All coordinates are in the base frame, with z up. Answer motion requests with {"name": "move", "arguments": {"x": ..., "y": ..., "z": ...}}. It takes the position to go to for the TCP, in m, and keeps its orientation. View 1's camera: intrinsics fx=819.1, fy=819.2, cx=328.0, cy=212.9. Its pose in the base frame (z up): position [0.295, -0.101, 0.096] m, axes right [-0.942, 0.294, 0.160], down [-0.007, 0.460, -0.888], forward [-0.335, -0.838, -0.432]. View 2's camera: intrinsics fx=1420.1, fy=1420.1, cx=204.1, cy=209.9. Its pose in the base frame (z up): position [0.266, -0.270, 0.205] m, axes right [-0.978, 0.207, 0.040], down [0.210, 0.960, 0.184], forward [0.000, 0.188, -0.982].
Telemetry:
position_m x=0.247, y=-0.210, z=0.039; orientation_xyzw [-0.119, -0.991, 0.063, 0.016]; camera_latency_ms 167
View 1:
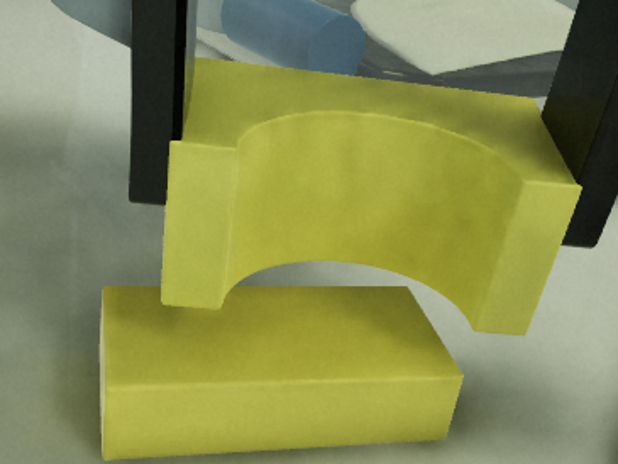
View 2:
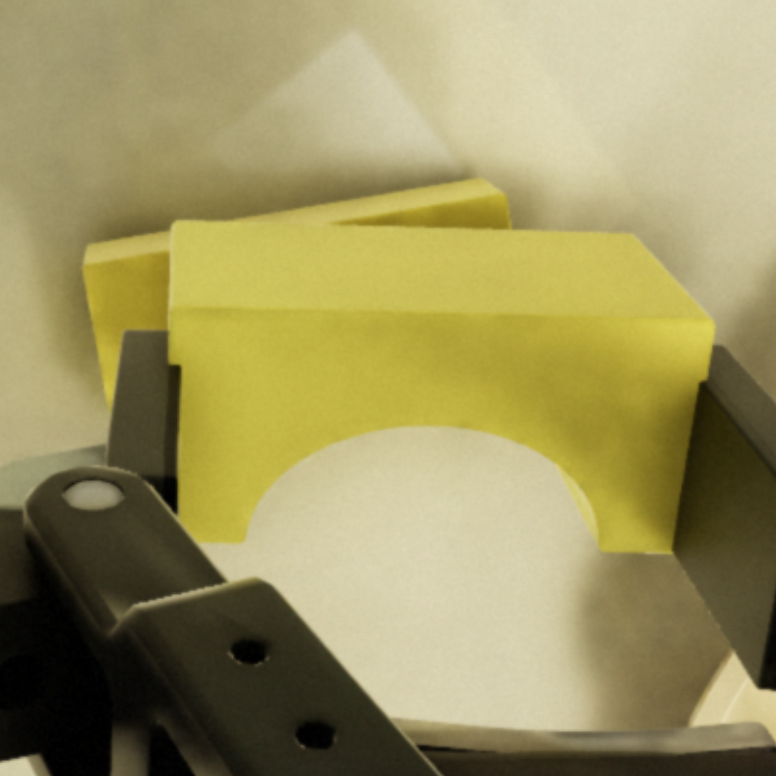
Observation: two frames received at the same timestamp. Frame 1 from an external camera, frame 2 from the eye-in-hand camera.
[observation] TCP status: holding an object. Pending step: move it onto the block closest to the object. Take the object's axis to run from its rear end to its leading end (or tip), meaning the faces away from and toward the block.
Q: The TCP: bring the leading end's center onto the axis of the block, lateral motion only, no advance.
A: {"name": "move", "arguments": {"x": 0.257, "y": -0.209, "z": 0.039}}
